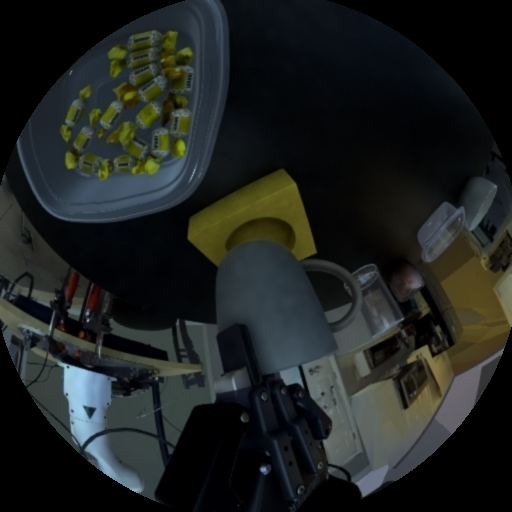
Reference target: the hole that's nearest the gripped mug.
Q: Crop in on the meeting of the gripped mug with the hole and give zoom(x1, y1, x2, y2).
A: zoom(120, 130, 370, 380)
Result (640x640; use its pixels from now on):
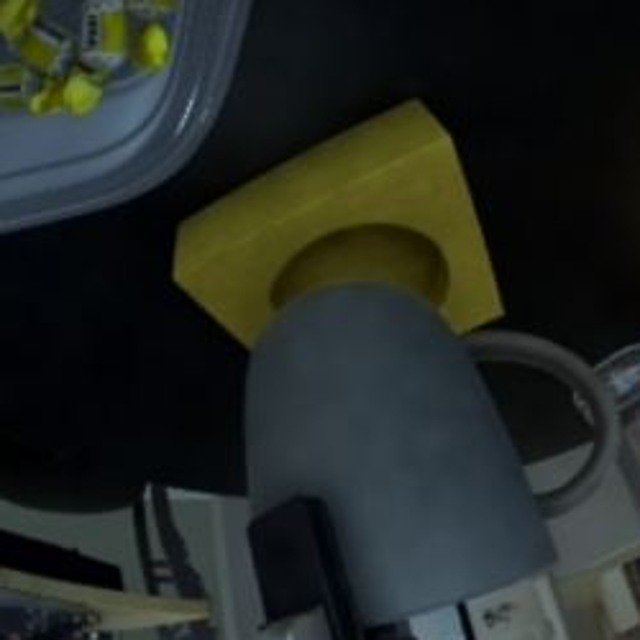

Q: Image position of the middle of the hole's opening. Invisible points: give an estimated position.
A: (362, 299)

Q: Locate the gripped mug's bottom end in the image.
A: (343, 335)

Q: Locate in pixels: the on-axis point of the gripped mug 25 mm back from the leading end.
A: (358, 389)

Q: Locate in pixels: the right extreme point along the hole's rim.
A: (451, 274)

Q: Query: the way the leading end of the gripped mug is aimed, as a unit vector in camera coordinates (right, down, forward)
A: [-0.22, -0.77, 0.60]

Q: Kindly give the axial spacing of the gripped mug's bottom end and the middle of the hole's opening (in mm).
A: 19.1

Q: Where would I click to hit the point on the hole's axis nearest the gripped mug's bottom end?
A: (372, 333)

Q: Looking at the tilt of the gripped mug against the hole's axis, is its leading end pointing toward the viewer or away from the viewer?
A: toward

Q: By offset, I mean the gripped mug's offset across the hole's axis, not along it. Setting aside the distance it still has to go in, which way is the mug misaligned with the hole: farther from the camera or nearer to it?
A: Nearer

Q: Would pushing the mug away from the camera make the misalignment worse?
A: No
